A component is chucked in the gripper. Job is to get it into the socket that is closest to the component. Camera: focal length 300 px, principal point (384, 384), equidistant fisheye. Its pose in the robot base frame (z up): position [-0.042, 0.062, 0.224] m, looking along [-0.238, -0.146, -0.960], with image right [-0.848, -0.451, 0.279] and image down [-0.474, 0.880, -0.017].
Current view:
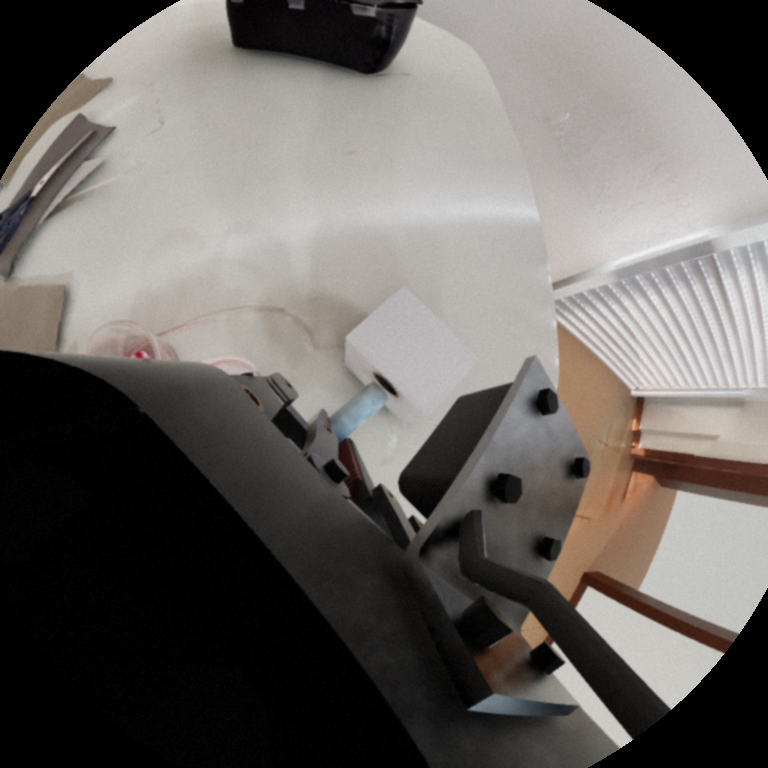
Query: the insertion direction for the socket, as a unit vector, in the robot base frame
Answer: [-0.31, -0.95, 0.00]
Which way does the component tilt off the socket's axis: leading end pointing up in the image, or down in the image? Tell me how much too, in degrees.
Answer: down, 4°
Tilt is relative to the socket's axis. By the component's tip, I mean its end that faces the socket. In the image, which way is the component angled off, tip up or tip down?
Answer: Tip down
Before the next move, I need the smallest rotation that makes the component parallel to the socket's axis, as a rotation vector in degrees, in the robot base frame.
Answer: [4, -1, 3]
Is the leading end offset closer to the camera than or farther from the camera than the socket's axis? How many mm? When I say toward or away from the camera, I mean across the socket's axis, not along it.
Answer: Unclear from this view: somewhere between 2 mm closer and 10 mm farther. A closer look or another angle would help.
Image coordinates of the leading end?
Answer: (381, 389)
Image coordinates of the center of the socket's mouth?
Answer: (385, 385)
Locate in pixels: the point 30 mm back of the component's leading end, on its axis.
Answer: (343, 422)
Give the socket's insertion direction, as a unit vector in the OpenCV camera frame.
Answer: [0.69, -0.69, 0.21]
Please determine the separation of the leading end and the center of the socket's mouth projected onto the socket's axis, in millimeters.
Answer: 2 mm
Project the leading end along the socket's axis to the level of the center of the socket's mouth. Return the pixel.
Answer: (384, 386)
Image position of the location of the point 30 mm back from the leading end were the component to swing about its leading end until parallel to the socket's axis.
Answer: (345, 424)
